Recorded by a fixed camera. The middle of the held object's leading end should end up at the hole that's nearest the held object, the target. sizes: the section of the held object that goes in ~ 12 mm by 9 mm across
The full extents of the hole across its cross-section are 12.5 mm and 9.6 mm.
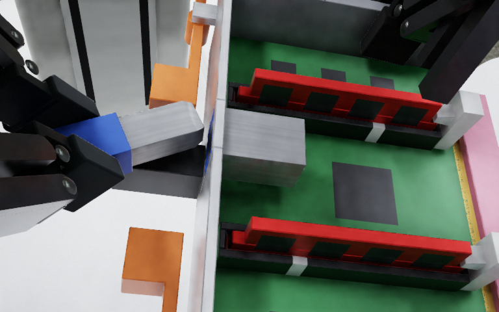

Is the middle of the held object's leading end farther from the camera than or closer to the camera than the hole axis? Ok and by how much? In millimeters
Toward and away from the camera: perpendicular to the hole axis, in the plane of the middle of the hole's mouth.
Unclear from this view: somewhere between 0.0 mm and 16.0 mm farther. A closer look or another angle would help.
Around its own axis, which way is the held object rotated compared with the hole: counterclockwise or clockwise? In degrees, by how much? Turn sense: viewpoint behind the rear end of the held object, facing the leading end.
Counterclockwise, 1°
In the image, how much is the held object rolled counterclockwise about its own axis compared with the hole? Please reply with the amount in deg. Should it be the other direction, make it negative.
1
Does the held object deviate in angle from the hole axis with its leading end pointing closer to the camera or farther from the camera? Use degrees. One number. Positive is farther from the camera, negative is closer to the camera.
14
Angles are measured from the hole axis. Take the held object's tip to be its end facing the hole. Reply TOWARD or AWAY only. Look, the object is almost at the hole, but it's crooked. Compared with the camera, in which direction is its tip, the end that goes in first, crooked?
AWAY
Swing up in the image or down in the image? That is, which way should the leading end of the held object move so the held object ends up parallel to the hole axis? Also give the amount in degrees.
Down, 23°
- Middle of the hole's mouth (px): (209, 141)
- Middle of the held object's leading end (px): (197, 121)
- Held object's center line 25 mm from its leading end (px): (117, 144)
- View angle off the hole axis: 85°
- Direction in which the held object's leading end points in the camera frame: [0.89, -0.28, 0.35]
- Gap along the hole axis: 4.2 mm
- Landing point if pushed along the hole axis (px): (211, 123)
